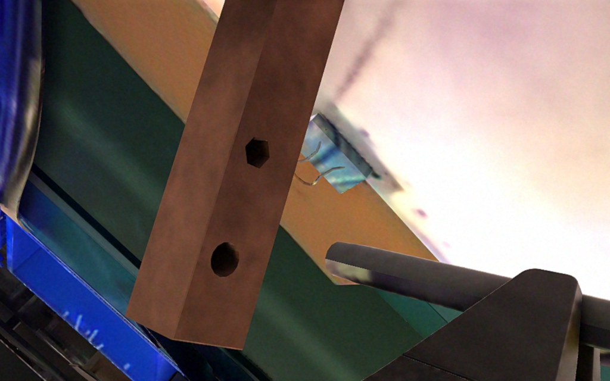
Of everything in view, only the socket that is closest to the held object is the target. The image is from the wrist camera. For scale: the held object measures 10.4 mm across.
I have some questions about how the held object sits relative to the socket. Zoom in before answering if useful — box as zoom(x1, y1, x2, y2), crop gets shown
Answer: zoom(150, 11, 520, 381)
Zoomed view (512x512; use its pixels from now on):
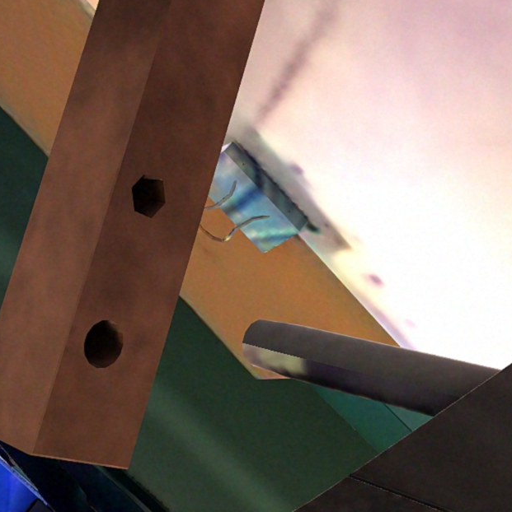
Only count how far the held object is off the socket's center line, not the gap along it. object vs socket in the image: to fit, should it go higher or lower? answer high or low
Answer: low
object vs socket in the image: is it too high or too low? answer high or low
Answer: high
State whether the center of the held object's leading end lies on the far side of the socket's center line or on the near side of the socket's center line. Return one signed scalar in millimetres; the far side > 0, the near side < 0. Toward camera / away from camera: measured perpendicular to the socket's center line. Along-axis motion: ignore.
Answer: 2.3
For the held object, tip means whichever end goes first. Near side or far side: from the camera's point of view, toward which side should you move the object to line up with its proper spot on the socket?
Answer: Near side
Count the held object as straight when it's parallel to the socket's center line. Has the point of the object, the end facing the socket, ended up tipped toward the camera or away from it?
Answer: Away from it
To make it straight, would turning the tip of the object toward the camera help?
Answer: Yes
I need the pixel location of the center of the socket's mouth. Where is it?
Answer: [104, 344]
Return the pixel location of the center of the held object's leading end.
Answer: [255, 341]
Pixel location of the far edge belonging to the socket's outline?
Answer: [122, 348]
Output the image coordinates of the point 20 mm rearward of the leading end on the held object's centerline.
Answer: [329, 359]
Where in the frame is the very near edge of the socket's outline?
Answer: [84, 339]
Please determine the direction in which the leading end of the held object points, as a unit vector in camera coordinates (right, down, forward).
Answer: [-0.64, -0.08, 0.76]
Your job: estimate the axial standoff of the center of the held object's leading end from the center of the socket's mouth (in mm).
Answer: 43.5
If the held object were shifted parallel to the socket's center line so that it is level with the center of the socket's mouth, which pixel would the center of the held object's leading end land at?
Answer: [122, 308]
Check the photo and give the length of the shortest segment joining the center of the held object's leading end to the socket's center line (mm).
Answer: 9.4
